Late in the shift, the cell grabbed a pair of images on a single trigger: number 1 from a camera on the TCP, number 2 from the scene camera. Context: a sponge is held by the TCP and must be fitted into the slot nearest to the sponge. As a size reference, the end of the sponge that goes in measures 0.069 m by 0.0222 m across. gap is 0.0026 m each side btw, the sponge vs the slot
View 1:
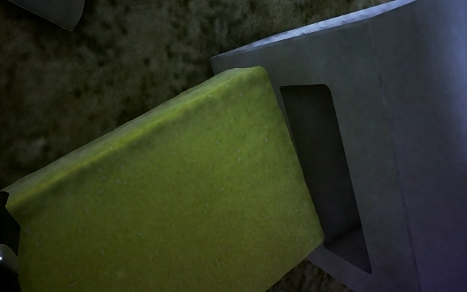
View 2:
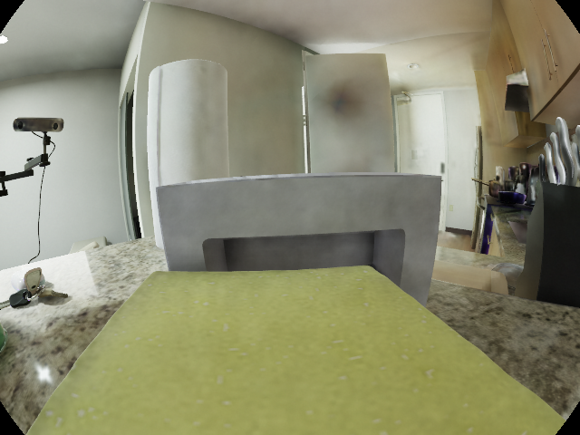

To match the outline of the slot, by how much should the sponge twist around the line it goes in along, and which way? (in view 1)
Anticlockwise, 3.1°.
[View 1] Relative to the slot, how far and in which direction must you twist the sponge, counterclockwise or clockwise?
Twist it 3.1° counterclockwise.
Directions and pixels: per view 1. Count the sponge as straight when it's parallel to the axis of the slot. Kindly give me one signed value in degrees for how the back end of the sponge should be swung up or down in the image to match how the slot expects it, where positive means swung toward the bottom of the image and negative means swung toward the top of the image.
-6.6°
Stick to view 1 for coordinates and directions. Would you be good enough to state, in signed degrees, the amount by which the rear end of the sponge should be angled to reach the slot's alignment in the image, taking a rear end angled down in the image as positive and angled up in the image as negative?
-6.6°
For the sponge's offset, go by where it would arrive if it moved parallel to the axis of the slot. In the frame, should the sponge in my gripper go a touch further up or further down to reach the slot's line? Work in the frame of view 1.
down
